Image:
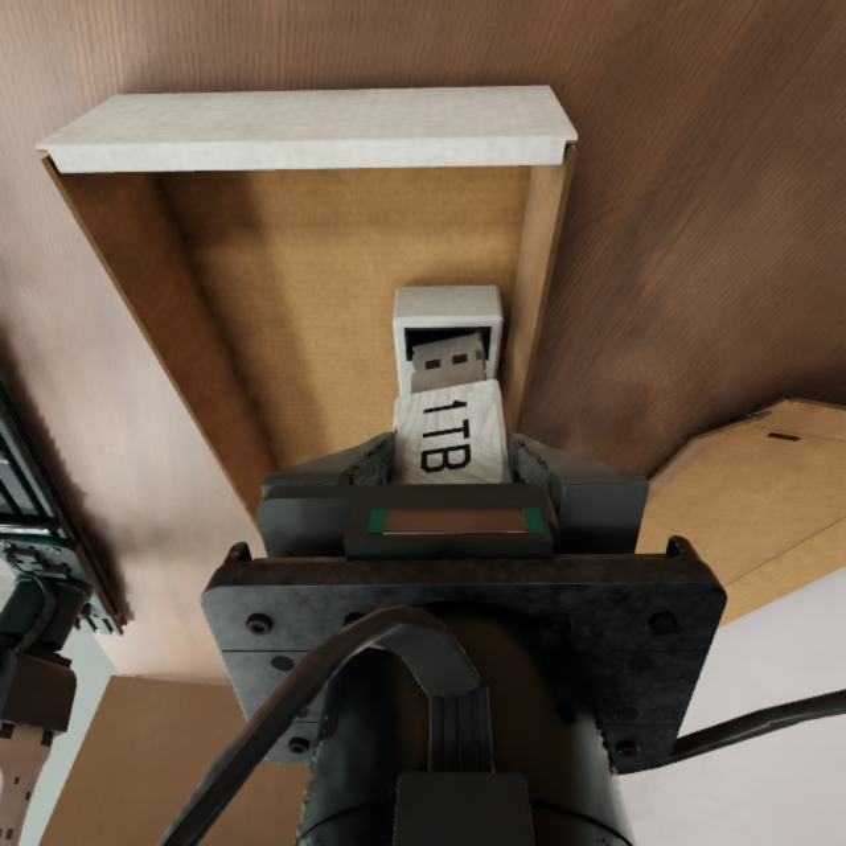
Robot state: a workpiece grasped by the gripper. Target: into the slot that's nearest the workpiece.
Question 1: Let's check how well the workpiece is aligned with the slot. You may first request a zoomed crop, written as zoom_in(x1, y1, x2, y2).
zoom_in(360, 300, 590, 530)
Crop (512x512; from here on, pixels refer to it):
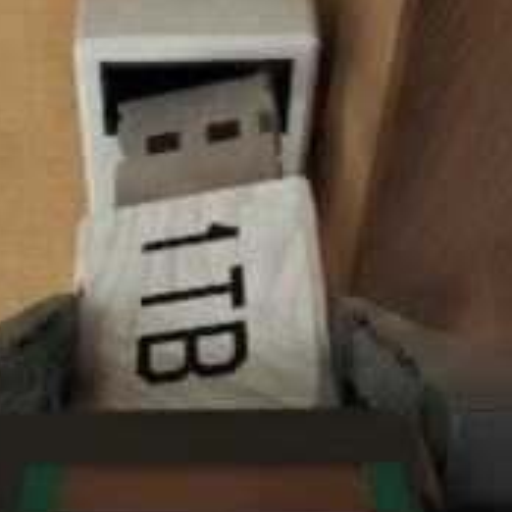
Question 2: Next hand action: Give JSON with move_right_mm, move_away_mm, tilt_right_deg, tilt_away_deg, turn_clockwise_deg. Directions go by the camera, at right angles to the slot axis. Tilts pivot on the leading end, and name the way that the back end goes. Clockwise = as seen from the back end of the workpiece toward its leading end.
{"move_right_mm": -0.6, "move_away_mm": -0.1, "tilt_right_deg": 0, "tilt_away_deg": 0, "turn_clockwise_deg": 14}
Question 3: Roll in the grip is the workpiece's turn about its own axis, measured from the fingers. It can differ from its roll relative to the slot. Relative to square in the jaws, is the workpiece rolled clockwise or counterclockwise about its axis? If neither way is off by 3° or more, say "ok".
counterclockwise
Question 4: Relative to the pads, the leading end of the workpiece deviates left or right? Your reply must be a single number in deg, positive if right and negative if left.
0
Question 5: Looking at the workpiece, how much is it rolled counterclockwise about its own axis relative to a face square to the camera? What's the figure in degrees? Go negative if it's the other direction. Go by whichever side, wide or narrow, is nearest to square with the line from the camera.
12
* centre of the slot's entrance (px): (195, 99)
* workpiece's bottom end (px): (198, 105)
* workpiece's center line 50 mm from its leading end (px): (202, 270)
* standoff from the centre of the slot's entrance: 2.2 mm
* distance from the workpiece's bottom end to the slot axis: 0.6 mm
